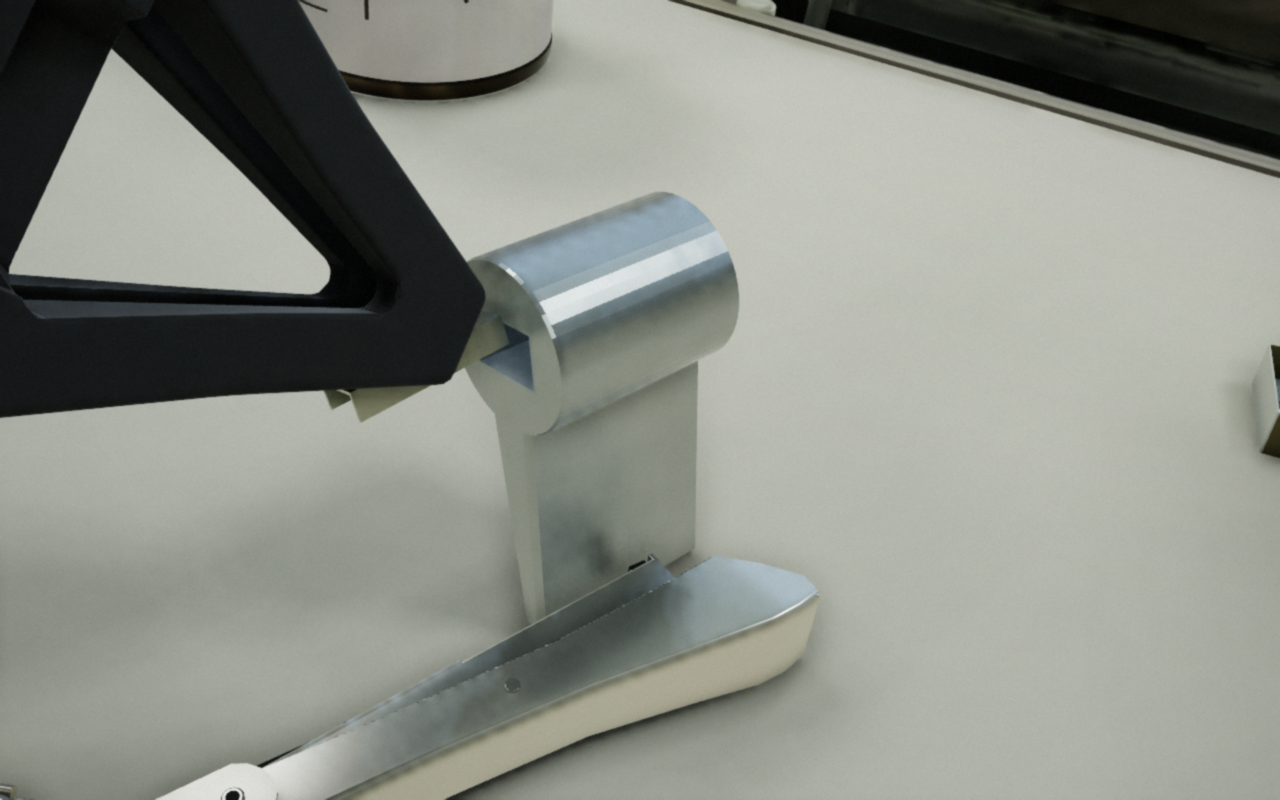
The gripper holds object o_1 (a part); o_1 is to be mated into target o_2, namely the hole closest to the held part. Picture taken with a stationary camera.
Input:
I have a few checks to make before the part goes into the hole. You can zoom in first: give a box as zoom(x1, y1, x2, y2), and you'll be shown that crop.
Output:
zoom(360, 100, 690, 430)
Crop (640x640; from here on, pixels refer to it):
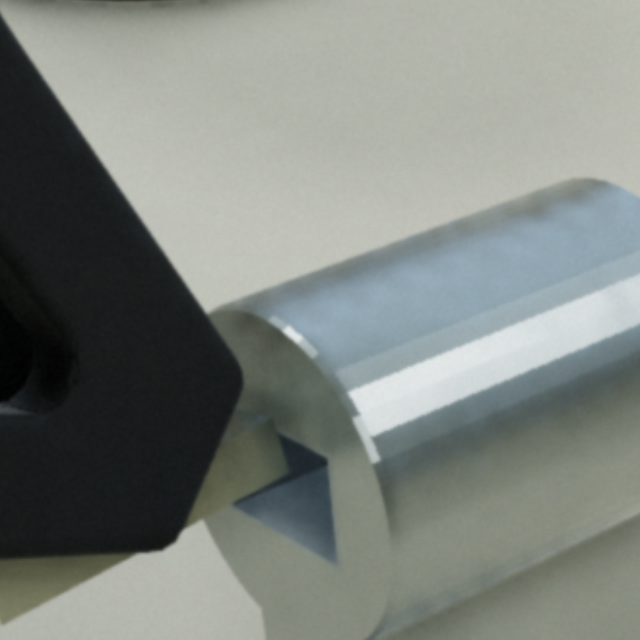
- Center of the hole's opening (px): (278, 482)
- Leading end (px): (247, 436)
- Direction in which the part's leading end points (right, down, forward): [0.73, -0.44, 0.52]
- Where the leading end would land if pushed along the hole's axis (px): (266, 428)
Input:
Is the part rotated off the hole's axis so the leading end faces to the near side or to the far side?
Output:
Near side
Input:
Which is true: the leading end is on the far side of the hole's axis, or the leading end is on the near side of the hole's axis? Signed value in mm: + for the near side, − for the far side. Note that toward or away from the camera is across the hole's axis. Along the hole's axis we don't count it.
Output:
2
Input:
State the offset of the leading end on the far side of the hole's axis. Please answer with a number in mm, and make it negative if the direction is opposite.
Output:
-2
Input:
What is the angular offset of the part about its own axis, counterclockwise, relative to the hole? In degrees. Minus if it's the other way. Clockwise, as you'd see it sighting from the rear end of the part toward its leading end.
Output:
11
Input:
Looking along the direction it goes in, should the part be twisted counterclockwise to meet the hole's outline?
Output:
No.
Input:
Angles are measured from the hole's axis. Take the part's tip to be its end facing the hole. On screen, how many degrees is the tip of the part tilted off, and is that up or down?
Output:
5°, up
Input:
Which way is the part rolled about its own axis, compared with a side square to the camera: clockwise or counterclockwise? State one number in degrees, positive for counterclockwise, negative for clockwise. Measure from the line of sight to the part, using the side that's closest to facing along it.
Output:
-22
